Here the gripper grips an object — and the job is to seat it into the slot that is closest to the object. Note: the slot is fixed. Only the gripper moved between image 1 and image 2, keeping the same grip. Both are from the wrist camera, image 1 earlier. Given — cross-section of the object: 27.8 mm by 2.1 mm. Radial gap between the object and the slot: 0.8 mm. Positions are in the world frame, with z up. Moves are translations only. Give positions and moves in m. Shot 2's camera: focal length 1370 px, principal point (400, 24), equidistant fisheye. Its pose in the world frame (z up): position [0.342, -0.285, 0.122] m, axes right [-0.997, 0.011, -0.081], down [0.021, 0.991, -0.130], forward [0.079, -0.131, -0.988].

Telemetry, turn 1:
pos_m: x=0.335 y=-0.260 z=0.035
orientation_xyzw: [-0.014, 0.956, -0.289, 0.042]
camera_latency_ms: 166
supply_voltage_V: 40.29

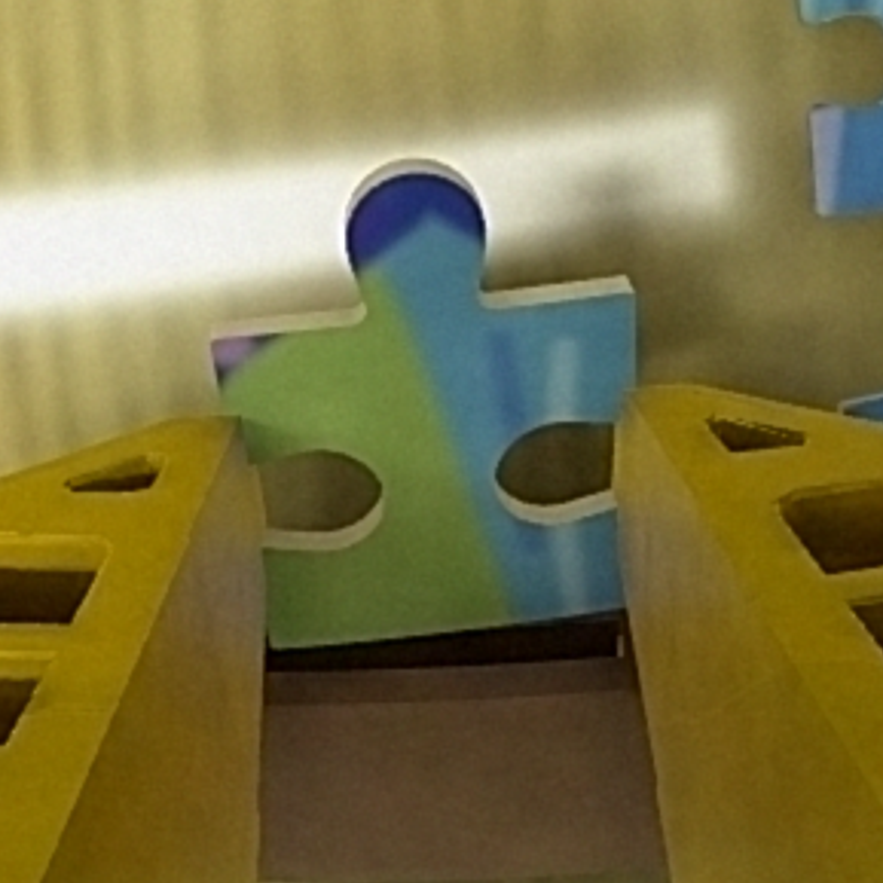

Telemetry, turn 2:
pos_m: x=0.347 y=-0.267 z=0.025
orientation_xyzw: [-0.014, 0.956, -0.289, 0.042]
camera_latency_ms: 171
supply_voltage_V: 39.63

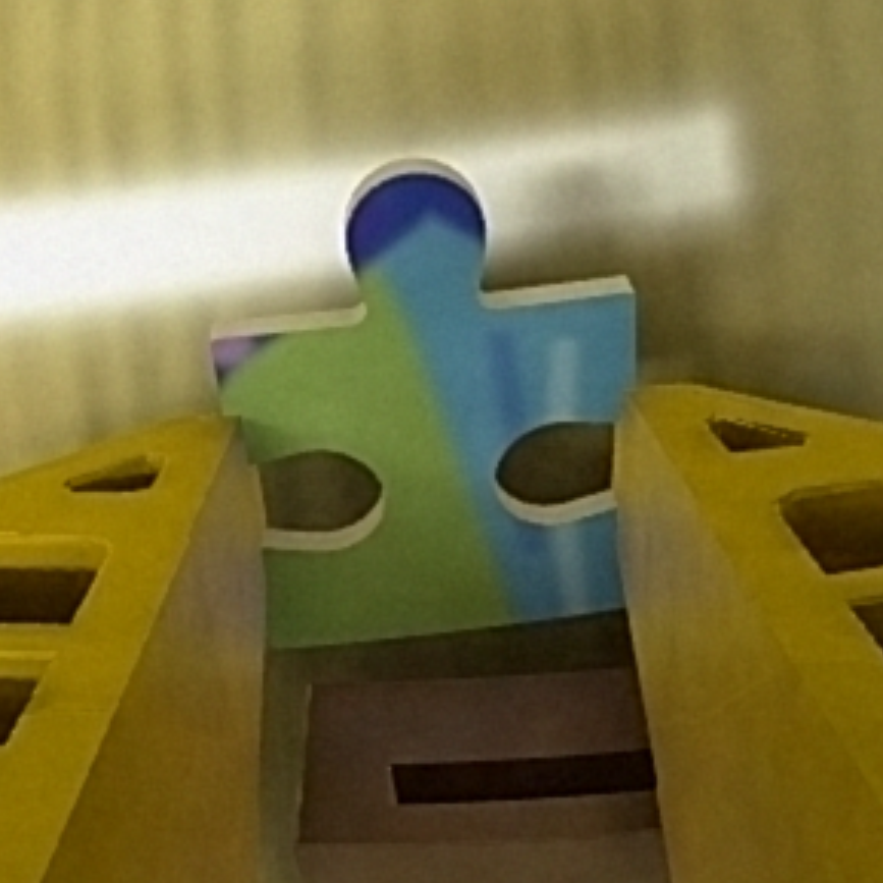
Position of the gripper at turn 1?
x=0.335 y=-0.260 z=0.035
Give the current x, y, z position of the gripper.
x=0.347 y=-0.267 z=0.025
